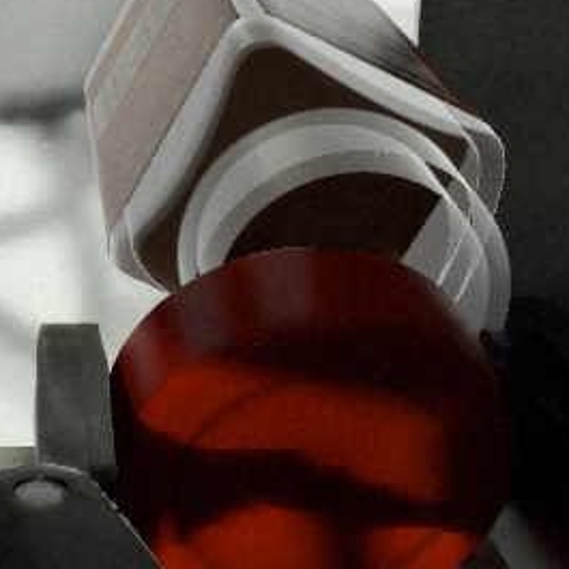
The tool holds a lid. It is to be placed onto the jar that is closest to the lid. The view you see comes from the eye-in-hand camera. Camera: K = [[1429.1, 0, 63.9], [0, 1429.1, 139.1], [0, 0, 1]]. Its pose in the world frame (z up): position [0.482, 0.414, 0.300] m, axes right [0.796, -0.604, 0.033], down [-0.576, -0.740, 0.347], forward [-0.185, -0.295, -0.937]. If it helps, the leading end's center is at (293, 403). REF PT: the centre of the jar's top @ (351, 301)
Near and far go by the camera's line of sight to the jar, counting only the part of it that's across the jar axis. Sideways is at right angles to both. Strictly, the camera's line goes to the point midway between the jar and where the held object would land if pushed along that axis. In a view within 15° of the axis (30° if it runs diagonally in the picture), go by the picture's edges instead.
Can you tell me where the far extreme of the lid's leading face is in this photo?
(351, 529)
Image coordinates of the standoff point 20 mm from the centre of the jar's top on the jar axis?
(393, 387)
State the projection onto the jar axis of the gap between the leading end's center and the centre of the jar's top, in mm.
8
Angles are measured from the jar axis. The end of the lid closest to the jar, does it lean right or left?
It leans right.
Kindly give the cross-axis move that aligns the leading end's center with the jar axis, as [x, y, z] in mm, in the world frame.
[11.7, 2.4, 0.0]
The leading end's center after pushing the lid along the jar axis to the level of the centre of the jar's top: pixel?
(282, 369)
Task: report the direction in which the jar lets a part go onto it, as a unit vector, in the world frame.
[0.00, 0.00, -1.00]
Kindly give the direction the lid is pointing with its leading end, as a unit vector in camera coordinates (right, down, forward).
[-0.03, -0.50, 0.86]
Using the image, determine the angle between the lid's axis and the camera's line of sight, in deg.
41.9
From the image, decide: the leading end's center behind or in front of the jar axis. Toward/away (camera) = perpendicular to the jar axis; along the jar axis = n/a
Behind
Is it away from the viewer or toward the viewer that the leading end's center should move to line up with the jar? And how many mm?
5 mm toward
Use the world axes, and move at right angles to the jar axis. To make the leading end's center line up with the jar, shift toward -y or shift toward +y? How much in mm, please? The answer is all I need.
2 mm +y
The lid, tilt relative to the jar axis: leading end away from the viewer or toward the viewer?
Toward
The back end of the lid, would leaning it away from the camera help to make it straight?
No
